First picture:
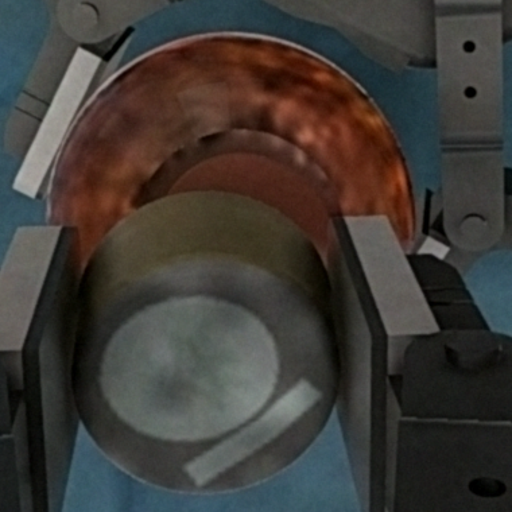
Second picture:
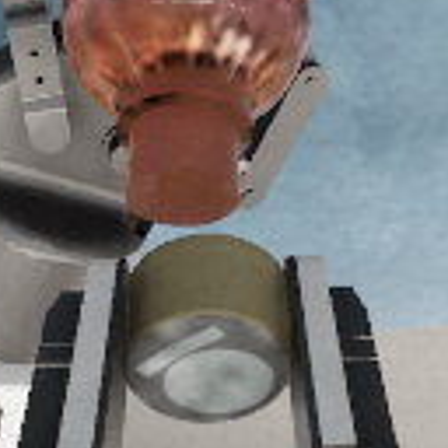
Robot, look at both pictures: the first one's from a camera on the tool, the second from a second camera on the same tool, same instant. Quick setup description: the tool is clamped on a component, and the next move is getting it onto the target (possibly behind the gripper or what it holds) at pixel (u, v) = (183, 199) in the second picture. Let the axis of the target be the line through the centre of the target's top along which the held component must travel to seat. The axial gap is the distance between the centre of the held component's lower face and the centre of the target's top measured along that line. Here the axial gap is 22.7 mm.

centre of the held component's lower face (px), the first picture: x=205, y=309
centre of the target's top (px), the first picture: x=243, y=245
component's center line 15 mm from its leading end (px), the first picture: x=207, y=369
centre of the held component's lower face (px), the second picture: x=208, y=291
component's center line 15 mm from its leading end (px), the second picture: x=207, y=360
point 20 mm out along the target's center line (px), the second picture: x=180, y=289
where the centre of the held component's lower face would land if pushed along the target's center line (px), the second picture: x=208, y=186
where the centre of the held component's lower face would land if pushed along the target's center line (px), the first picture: x=204, y=286

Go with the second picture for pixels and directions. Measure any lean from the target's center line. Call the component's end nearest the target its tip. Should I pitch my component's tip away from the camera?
No.

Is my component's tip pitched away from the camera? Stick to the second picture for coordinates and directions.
Yes.

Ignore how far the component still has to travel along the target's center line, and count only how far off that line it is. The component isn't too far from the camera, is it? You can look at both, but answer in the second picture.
No, it isn't.

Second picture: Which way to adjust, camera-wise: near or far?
Far.

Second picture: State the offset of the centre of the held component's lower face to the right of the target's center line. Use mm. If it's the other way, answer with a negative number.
+5

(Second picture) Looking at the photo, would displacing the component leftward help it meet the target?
Yes

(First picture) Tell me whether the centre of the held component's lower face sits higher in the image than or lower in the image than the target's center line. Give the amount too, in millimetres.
lower, 6 mm

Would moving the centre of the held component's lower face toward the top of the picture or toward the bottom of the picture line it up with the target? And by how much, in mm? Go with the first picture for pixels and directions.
up, 6 mm
